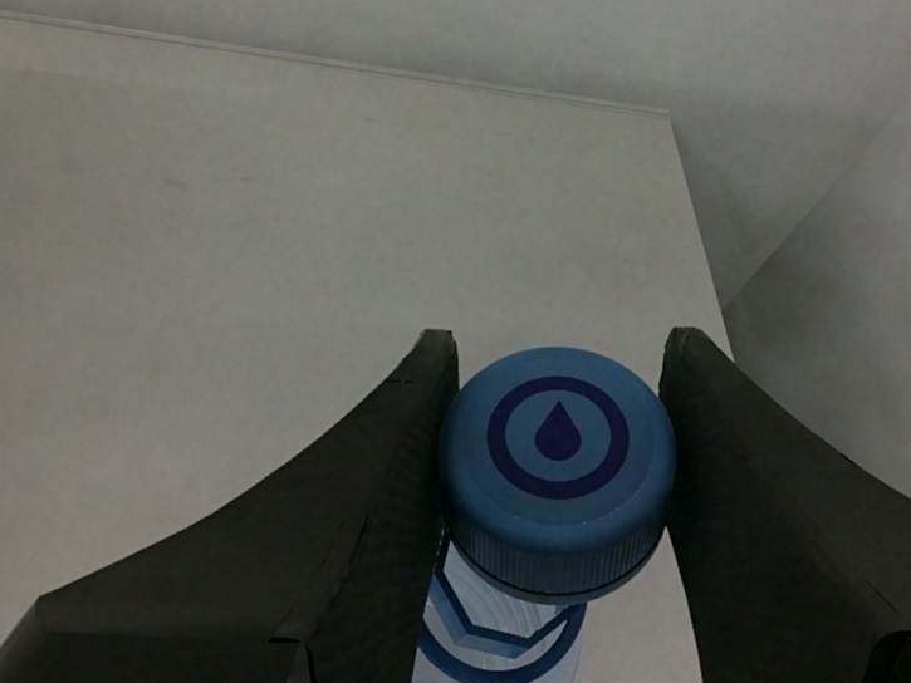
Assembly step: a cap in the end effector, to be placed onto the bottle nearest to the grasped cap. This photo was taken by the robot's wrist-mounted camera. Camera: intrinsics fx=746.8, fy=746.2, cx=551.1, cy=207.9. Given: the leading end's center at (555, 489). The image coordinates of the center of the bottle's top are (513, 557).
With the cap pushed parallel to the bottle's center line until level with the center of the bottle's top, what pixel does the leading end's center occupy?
(515, 535)

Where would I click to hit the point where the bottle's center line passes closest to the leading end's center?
(553, 513)

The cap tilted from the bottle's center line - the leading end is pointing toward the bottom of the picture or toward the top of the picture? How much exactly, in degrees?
down, 11°

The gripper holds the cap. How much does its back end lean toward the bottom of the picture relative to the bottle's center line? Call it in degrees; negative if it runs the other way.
-11

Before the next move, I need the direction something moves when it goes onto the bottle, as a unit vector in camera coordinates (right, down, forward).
[-0.28, 0.61, 0.74]

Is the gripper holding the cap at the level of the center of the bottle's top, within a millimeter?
no

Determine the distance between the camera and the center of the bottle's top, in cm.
13.1 cm

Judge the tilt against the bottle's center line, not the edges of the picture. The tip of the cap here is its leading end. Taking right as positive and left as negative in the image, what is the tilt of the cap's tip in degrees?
14°

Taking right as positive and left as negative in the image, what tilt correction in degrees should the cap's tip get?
-14°

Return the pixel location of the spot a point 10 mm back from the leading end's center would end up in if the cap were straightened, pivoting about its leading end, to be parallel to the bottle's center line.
(577, 463)

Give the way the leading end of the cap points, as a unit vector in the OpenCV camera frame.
[-0.02, 0.77, 0.63]

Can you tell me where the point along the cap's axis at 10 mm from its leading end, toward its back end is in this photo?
(557, 448)

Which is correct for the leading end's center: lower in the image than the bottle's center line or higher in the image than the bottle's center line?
higher

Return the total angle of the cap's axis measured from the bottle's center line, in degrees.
19°
